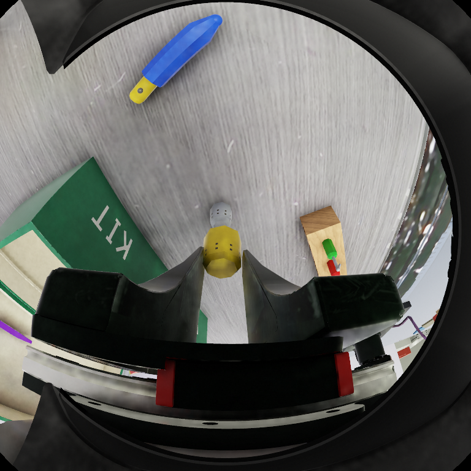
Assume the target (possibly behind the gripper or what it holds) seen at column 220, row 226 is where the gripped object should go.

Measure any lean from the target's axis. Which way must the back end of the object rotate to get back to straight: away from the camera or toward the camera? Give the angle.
Away from the camera, 4°

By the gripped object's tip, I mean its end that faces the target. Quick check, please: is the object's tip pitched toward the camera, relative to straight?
No

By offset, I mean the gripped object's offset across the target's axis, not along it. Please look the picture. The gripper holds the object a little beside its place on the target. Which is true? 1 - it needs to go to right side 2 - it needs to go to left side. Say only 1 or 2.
2

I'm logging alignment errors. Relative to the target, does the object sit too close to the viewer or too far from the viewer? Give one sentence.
It sits too close to the viewer.

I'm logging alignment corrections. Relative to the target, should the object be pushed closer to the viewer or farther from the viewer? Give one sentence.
It should be pushed farther from the viewer.
